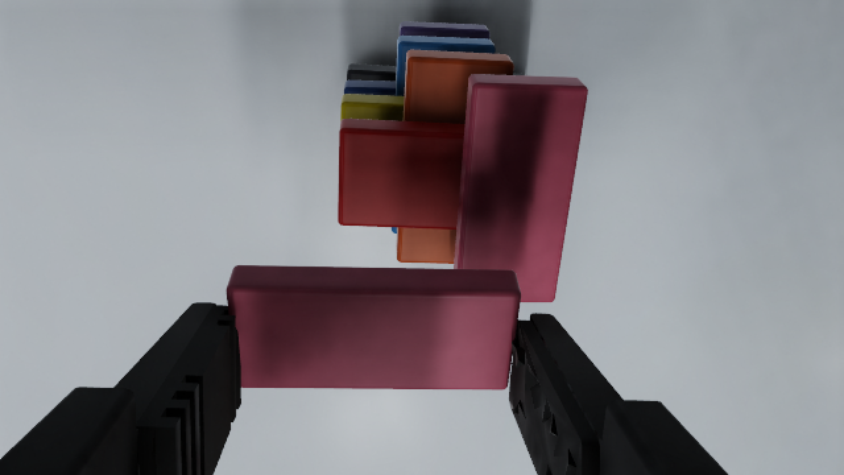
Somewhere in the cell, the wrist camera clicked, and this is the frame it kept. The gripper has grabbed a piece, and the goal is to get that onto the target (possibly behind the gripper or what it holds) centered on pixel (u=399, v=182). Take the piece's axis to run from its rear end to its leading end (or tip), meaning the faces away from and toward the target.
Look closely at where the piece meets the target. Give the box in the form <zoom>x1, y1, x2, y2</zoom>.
<zoom>130, 5, 600, 475</zoom>
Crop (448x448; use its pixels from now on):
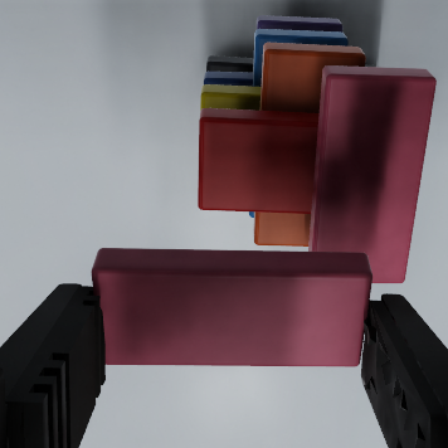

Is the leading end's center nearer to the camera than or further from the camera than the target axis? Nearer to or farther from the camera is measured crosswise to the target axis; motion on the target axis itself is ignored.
Further

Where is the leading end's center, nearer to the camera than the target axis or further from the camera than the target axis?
Further
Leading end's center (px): (233, 296)
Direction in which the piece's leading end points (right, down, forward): [-0.04, -0.53, 0.85]
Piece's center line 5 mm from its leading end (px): (233, 315)

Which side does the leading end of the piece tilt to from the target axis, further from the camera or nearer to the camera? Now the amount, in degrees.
3.6 degrees nearer

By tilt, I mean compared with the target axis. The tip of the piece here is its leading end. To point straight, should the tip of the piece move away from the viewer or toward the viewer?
away
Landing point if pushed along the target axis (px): (233, 220)

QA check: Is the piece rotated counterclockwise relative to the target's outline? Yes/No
Yes
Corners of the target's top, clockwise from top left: (197, 116), (321, 122), (311, 216), (196, 212)
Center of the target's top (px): (256, 168)
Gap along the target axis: 26.8 mm
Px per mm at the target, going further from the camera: 4.7
